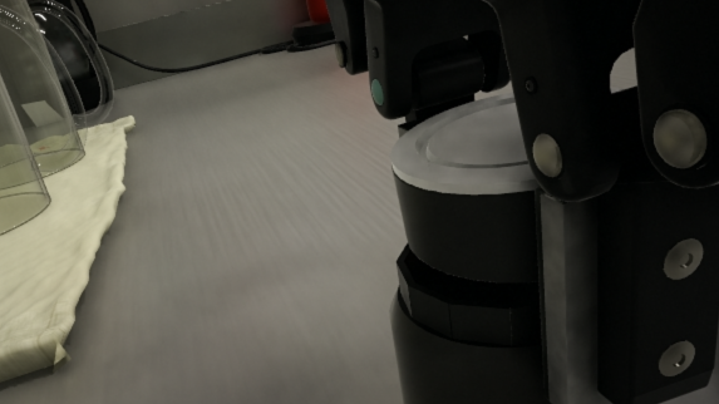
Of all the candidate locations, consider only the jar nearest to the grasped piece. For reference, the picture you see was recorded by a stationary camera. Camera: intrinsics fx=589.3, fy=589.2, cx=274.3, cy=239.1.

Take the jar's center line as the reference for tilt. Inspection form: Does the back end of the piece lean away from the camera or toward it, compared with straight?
The back end leans 2° toward the camera.
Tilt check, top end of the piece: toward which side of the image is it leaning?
Left
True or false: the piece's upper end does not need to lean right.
false
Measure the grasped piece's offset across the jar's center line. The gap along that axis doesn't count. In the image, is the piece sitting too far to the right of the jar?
Yes
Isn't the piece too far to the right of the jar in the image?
Yes
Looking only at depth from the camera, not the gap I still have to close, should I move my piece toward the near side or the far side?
Toward the near side.
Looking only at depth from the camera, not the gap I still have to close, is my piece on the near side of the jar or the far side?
It's on the far side.
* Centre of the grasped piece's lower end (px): [525, 218]
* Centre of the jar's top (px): [497, 253]
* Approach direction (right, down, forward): [0.21, 0.89, 0.41]
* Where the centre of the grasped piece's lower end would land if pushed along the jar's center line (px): [526, 244]
